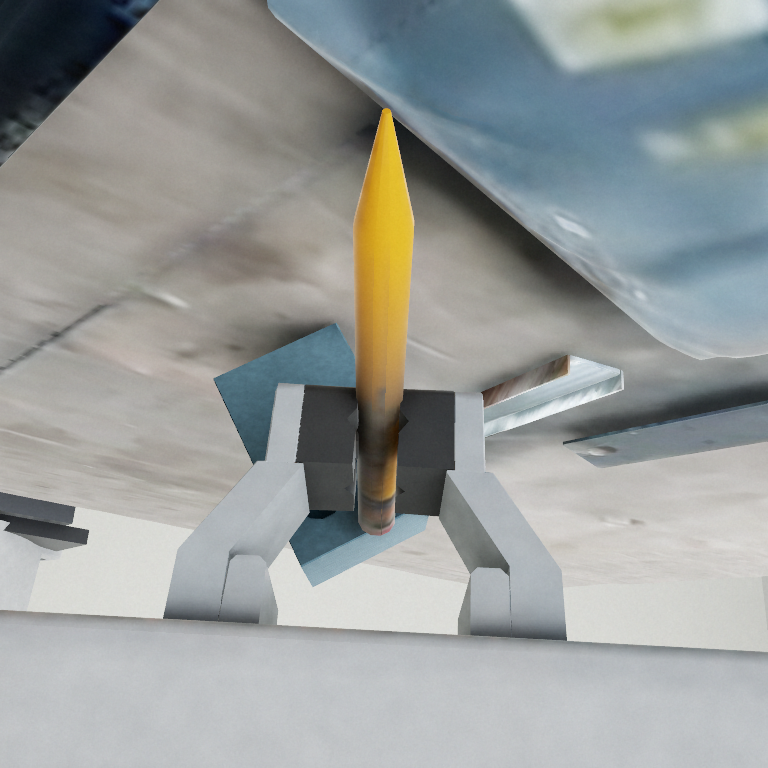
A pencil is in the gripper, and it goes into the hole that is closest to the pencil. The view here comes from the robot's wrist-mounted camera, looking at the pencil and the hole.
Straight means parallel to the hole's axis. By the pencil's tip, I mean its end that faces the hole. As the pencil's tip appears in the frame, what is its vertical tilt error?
Tip tilted down
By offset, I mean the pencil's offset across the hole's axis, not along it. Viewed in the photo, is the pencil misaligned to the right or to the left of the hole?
Right
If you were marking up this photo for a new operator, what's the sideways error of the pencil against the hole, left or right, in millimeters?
Right, 14 mm
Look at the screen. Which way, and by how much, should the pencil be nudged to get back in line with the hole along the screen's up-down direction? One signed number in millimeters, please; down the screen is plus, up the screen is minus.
-7 mm
